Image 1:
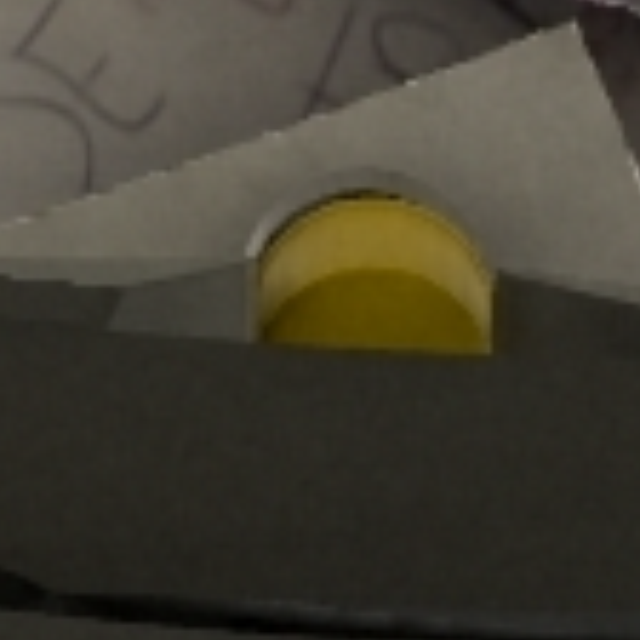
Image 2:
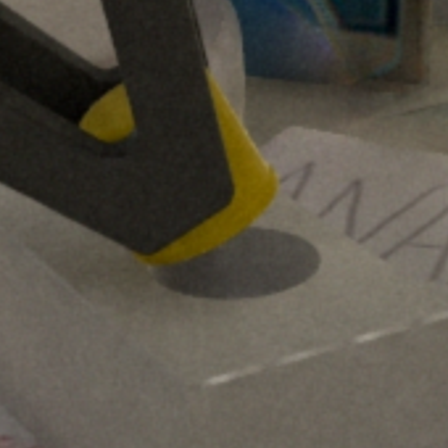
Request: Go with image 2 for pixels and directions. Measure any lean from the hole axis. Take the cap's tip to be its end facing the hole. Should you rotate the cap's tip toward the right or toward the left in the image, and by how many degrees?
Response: Toward the left, 24.4°

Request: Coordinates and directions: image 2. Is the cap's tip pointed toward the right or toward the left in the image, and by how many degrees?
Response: Toward the right, 24.4°

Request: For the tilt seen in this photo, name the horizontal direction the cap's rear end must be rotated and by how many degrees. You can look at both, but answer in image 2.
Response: Right, 24.4°

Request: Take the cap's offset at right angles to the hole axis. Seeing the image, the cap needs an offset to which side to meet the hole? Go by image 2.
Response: The right

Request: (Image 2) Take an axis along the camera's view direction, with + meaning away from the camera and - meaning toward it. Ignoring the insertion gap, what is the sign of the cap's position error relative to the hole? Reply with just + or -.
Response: -

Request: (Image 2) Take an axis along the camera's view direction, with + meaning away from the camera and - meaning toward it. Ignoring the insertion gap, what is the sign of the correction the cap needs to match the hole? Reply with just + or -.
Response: +
